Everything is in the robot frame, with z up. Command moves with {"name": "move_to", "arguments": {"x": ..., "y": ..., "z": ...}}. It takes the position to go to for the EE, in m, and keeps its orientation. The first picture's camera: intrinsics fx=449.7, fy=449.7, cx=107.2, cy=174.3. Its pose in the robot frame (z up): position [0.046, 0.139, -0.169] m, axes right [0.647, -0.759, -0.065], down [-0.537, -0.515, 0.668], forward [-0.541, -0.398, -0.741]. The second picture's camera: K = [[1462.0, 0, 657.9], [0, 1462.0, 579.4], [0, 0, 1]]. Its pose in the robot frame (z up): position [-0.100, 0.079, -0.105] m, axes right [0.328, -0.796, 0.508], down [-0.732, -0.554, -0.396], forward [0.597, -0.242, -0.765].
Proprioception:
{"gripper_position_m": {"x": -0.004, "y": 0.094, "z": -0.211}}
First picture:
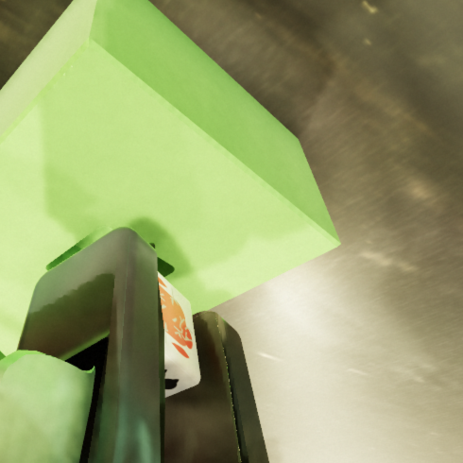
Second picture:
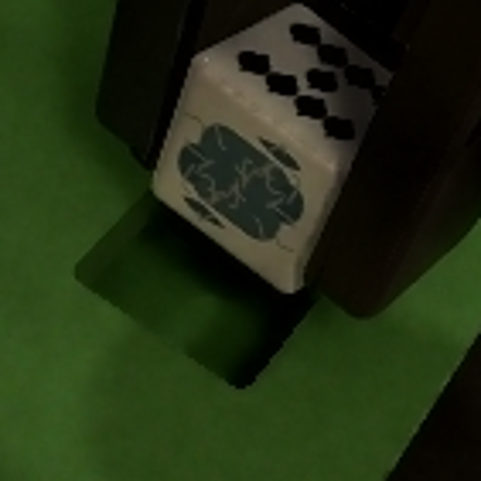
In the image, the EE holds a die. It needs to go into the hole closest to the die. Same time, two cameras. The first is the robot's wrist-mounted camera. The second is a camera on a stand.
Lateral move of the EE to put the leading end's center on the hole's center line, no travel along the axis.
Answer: {"name": "move_to", "arguments": {"x": -0.008, "y": 0.095, "z": -0.211}}
